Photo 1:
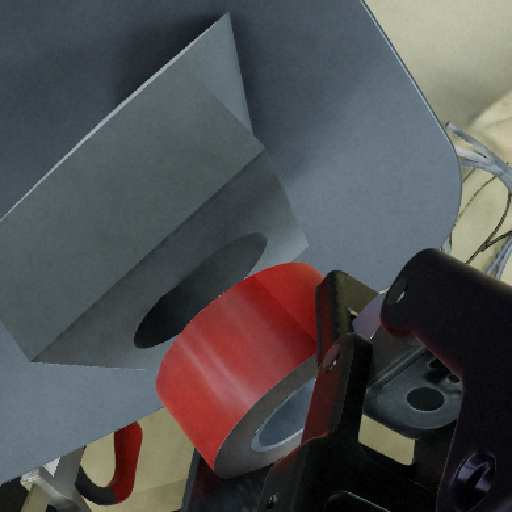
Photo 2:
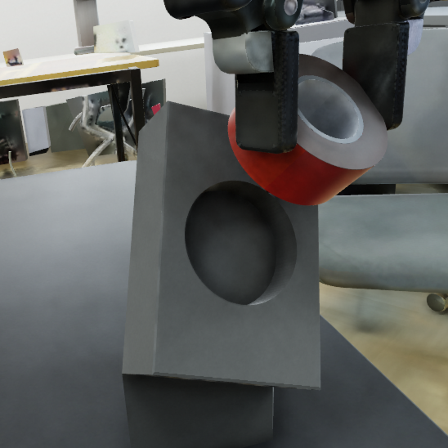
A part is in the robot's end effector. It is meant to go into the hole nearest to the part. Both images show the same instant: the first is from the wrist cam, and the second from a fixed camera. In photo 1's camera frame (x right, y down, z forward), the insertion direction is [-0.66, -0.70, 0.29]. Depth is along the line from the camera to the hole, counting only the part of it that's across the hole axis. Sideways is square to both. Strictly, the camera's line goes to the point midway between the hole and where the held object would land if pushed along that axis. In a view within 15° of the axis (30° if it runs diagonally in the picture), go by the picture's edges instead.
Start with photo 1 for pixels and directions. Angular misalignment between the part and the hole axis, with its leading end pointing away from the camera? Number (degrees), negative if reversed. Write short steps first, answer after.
If it were straight, the part would be seen about 81° from end-on
It's seen about 66° from end-on
Its tail end leans 81 - 66 = 15° toward the camera, so its leading end points away from the camera
Final answer: 15

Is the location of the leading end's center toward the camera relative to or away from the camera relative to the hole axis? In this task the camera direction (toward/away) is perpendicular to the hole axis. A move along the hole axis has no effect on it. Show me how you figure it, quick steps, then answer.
Photo 1: leading end at [242, 338], hole at [202, 292]
Photo 2: leading end at [285, 149], hole at [242, 241]
Let g be the gap along the axis, d the offset away from photo 1's camera, and s the offset to the right in photo 1
s ≈ -0.1 mm
In photo 1 it looks 15.4 mm out along the axis: 0.97 g + 0.25 d = 15.4
In photo 2 it looks -27.6 mm across the axis (down is positive): 0.84 d + 0.54 s = -27.6
Solving: g = 24.3 mm, d = -32.8 mm
Final answer: Toward
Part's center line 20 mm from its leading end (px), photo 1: [291, 396]
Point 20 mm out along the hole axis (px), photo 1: [244, 341]
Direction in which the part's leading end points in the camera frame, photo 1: [-0.60, -0.59, 0.53]
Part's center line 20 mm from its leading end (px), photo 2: [319, 116]
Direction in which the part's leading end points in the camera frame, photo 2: [-0.32, 0.45, 0.84]
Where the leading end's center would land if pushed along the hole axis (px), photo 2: [250, 169]
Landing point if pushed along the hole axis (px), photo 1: [181, 268]
